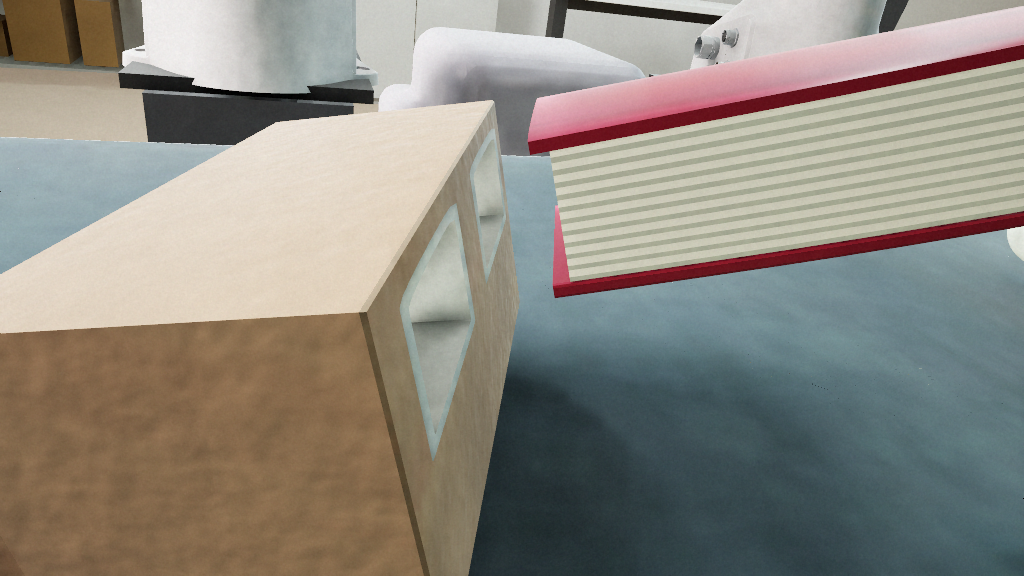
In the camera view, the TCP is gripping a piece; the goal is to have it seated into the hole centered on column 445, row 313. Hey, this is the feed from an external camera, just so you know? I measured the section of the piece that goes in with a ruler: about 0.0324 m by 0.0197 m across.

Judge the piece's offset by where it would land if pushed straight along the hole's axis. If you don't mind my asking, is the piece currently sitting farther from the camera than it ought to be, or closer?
closer
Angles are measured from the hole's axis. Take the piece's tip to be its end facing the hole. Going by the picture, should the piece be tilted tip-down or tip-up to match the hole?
tip-up
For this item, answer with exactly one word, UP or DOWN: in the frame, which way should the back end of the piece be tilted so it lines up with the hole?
DOWN
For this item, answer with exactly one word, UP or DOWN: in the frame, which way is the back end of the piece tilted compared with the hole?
UP
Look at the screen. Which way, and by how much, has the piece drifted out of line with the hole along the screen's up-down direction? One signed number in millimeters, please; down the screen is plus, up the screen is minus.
-18 mm
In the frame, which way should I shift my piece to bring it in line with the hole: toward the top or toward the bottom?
bottom
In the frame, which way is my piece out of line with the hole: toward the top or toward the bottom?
top
